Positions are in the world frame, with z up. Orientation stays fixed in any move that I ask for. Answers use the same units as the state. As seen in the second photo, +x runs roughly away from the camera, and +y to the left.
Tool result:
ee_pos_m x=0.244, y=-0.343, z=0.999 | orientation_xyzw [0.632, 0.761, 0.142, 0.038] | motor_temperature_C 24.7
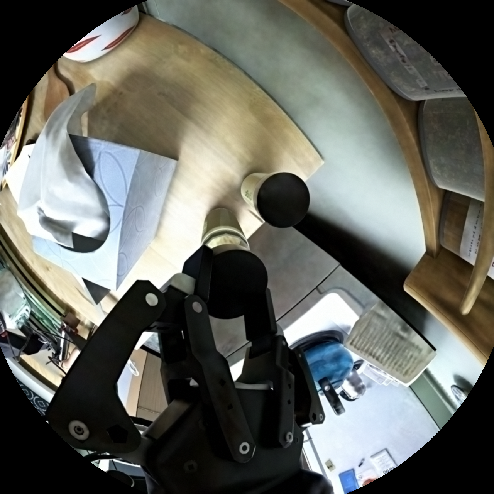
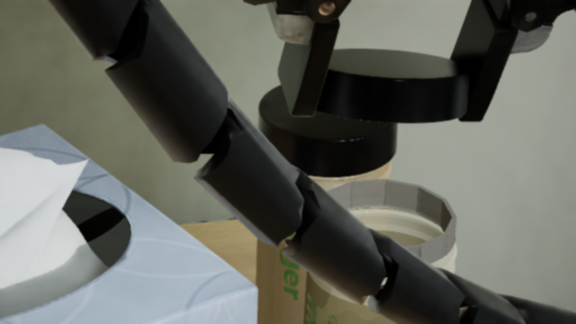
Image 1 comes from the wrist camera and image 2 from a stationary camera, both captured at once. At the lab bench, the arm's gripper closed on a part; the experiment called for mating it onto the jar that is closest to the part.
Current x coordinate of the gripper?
0.244 m

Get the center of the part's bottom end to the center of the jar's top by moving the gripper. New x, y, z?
x=0.244, y=-0.346, z=0.961

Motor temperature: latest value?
24.7 C

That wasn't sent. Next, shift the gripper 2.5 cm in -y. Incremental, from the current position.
x=0.000, y=-0.025, z=0.000
